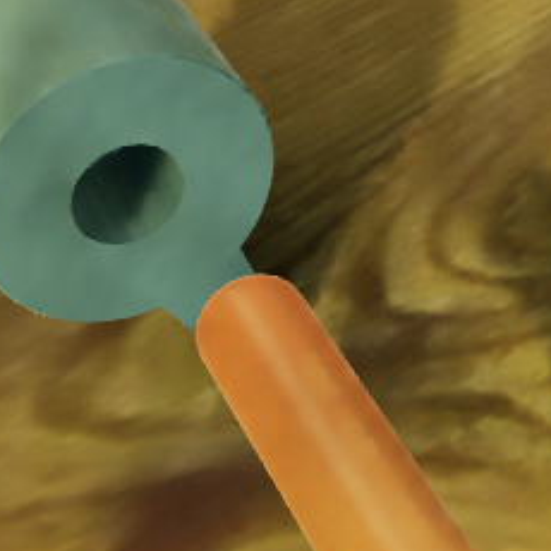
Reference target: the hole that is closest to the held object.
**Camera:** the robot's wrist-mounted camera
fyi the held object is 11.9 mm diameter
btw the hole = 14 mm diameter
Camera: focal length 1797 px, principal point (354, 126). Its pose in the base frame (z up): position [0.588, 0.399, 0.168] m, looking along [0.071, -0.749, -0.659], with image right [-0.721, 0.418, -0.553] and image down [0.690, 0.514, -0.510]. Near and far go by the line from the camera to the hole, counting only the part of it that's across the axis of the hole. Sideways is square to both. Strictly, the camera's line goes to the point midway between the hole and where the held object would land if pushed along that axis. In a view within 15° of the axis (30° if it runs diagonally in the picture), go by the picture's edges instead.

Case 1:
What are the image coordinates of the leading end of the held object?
(241, 310)

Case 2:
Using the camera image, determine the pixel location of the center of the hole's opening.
(128, 195)

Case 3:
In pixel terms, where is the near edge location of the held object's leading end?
(221, 276)

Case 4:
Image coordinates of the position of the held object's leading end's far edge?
(261, 342)

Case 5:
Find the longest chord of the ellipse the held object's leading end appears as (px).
108 px

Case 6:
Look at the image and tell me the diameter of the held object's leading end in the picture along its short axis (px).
76 px

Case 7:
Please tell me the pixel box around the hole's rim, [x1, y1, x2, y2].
[70, 144, 183, 244]

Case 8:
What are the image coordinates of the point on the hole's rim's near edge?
(102, 154)

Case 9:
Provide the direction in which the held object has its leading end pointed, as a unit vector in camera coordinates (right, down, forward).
[-0.42, -0.52, 0.74]

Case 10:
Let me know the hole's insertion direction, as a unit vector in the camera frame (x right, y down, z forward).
[-0.42, -0.51, 0.75]

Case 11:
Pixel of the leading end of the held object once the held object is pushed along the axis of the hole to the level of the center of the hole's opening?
(138, 146)

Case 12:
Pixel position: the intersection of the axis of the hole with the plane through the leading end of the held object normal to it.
(228, 362)

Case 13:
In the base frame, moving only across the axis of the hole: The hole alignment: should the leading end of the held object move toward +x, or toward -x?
+x

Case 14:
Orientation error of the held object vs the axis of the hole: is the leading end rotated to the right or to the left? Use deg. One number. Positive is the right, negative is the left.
0

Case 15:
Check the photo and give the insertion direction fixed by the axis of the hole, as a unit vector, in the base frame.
[0.00, -1.00, 0.00]

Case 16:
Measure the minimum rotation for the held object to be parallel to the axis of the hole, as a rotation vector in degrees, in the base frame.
[1, 0, 0]

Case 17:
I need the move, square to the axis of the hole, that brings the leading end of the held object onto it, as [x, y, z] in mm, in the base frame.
[5.4, 0.0, -4.1]

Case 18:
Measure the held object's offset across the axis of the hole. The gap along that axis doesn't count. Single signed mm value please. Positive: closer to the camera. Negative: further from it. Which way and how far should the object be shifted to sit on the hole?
-5

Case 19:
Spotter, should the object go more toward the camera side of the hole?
No

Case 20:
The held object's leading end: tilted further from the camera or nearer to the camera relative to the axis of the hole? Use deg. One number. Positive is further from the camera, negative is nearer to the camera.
-1
